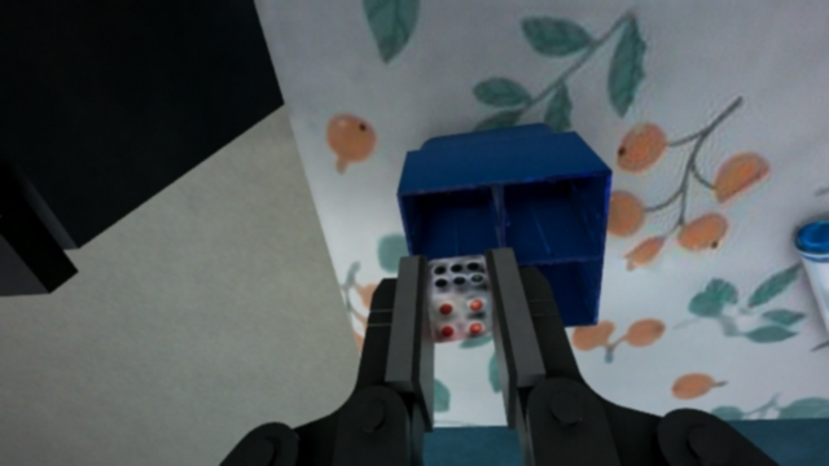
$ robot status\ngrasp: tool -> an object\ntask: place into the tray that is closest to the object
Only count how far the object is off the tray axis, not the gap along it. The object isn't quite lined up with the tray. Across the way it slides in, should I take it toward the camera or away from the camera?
toward

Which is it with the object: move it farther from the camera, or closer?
Move it closer to the camera, 4 mm.
